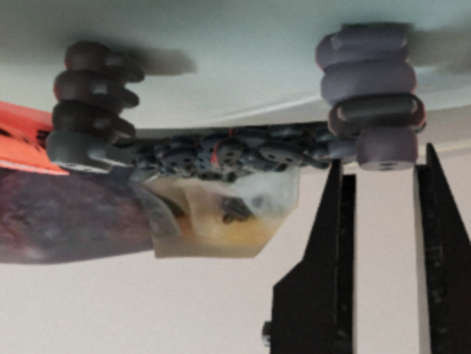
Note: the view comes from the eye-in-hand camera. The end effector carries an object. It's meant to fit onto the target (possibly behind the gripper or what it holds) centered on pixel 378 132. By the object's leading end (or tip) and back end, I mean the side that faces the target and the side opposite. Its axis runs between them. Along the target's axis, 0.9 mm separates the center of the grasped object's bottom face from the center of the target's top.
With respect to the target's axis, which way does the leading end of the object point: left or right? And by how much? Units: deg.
right, 5 degrees
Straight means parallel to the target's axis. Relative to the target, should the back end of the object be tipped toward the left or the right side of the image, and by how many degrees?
Toward the right side, 5 degrees
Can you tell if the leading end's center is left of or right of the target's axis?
right
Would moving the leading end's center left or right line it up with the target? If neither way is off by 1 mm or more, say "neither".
left
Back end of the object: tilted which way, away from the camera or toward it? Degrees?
Toward the camera, 2°
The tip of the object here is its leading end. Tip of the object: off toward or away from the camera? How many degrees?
Away, 2°
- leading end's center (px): (386, 135)
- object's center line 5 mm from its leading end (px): (386, 157)
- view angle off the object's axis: 79 degrees
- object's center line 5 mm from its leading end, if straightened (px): (388, 157)
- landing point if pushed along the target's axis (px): (386, 131)
